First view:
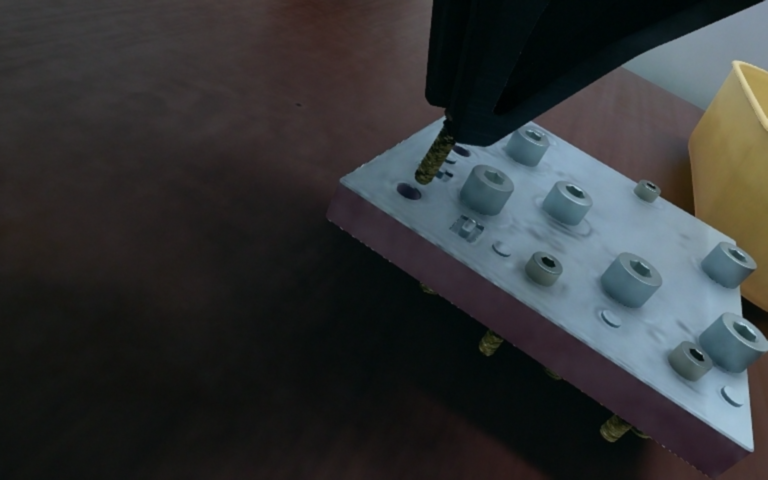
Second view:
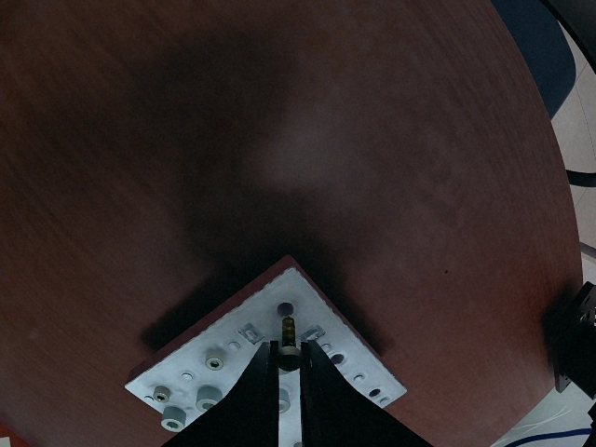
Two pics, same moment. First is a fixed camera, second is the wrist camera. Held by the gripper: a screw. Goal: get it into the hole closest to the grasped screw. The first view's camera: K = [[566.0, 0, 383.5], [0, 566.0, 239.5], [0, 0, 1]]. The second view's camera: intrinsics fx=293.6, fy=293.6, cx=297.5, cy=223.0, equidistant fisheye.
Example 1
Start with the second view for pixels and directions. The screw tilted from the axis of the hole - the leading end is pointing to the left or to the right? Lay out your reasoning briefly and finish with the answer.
Leading end at (288, 319)
20 mm back along its center line: (289, 354)
If it were straight, that would be at (295, 353)
The difference has a component of 6.6 px to the left
At about 2.97 px/mm, that's 6.6 / 2.97 = 2.2 mm
Its back end leans asin(2.2 / 20) = 6° that way, so its leading end points to the right
Final answer: Right

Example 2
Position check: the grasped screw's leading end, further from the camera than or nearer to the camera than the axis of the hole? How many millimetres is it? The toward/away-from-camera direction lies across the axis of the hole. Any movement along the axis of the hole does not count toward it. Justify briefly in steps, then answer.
The second view: leading end at (288, 319), hole at (285, 309)
The first view: leading end at (420, 180), hole at (408, 191)
Let g be the gap along the axis, d the offset away from the second view's camera, and s the offset to the right in the second view
s ≈ 0.3 mm
In the second view it looks 4.1 mm out along the axis: 0.56 g + 0.83 d = 4.1
In the first view it looks 3.9 mm out along the axis: 0.87 g + 0.37 d + 0.33 s = 3.9
Solving: g = 3.2 mm, d = 2.8 mm
Final answer: Further, 2.8 mm
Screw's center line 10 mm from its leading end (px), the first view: (438, 151)
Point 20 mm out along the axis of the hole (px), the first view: (440, 126)
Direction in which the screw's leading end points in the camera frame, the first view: [-0.41, 0.66, 0.63]
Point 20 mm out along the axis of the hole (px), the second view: (292, 341)
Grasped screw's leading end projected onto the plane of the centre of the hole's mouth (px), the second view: (287, 315)
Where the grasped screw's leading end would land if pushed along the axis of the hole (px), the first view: (415, 190)
